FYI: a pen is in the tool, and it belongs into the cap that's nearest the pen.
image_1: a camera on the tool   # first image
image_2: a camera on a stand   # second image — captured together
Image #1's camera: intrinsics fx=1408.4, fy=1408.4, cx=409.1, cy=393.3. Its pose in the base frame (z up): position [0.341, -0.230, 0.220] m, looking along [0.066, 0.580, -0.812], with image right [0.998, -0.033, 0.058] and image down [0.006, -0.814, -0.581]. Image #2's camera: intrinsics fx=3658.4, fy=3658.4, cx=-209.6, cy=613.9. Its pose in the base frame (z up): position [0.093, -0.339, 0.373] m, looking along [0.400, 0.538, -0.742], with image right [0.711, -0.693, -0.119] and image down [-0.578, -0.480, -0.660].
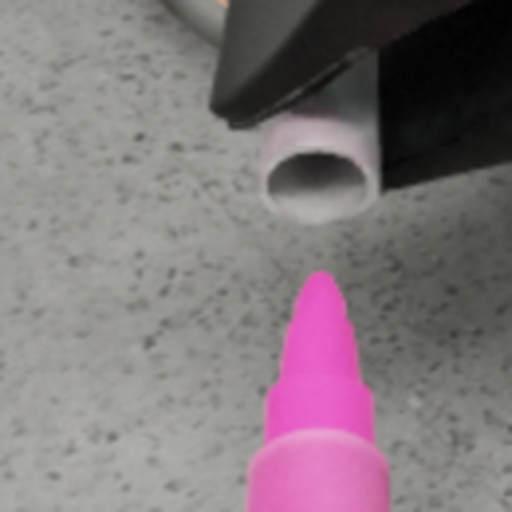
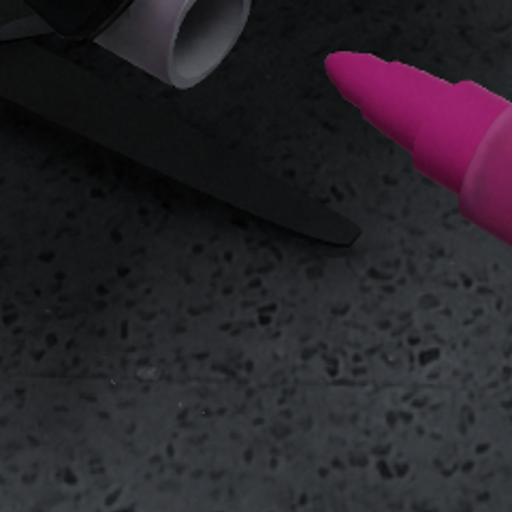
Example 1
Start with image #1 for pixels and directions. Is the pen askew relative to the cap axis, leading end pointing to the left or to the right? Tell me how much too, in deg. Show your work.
Leading end at [320, 274]
20 mm back along its center line: [319, 424]
If it were straight, that would be at [320, 422]
The difference has a component of 0.4 px to the left
At about 9.42 px/mm, that's 0.4 / 9.42 = 0.0 mm
Its rear end leans asin(0.0 / 20) = 0° that way
So: 0°
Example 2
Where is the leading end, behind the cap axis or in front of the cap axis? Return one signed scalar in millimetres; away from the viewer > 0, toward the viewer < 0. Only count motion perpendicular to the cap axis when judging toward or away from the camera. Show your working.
Image #1: leading end at [320, 274], cap at [317, 186]
Image #2: leading end at [327, 59], cap at [208, 29]
Let g be the gap along the axis, d the offset away from image #1's camera, and s the offset to the right in image #1
s ≈ 0.4 mm
In image #1 it looks 9.9 mm out along the axis: 0.75 g + 0.66 d = 9.9
In image #2 it looks -3.7 mm across the axis (down is positive): 0.65 d - 0.76 s = -3.7
Solving: g = 17.8 mm, d = -5.2 mm
So: -5.2
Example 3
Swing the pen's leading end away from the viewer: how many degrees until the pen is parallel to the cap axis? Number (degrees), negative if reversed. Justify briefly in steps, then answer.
If it were straight, the pen would be seen about 52° from end-on
It's seen about 53° from end-on
Its rear end leans 53 - 52 = 1° away from the viewer, so its leading end points toward the viewer
So: +1
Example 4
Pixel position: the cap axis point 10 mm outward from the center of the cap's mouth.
[317, 249]
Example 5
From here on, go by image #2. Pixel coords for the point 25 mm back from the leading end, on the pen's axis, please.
[500, 158]
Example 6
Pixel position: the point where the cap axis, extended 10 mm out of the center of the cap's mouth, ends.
[272, 65]
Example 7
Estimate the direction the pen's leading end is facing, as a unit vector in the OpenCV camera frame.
[-0.70, -0.52, 0.50]
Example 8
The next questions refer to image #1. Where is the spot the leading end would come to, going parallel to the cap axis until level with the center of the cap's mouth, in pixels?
[321, 157]
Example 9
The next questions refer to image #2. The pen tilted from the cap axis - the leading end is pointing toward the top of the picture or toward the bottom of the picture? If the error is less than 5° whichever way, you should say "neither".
neither
